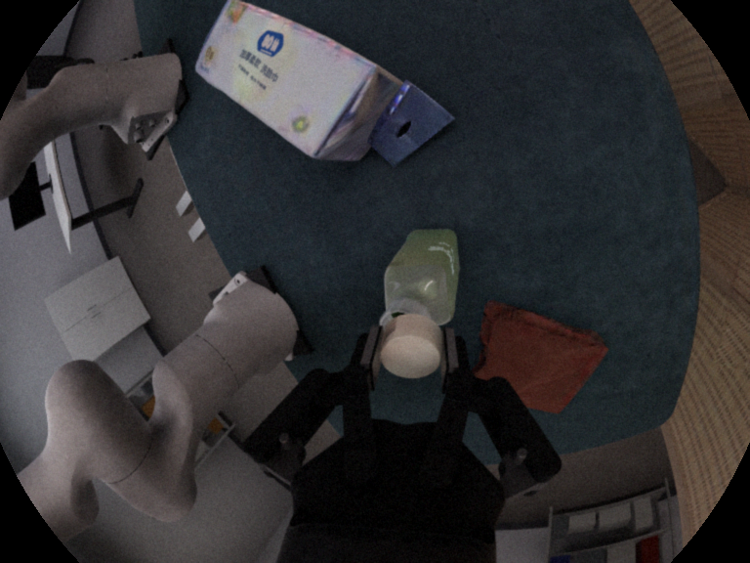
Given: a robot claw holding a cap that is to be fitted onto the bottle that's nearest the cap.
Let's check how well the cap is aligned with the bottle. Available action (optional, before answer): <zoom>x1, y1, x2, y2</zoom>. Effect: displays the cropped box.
<zoom>360, 280, 480, 400</zoom>
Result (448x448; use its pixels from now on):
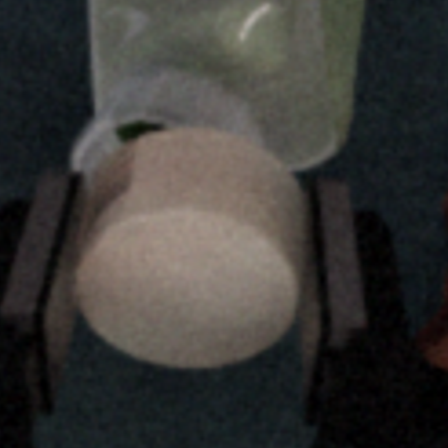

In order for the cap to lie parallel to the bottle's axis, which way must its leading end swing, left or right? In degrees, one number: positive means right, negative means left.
11

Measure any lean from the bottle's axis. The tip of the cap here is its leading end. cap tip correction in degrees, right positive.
11

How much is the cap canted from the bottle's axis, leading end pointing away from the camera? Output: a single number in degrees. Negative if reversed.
0

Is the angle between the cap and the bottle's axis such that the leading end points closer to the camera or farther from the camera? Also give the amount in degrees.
0°

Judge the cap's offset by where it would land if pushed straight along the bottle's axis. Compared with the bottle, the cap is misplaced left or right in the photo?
Right

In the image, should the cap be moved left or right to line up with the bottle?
Left
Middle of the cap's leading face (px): [194, 214]
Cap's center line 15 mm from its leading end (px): [188, 275]
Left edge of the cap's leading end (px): [89, 183]
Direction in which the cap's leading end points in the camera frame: [0.17, -0.51, 0.84]
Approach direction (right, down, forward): [0.36, -0.44, 0.82]
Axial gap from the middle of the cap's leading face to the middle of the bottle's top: 3.9 mm
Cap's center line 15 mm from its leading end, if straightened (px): [171, 269]
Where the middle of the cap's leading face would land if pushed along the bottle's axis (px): [200, 201]
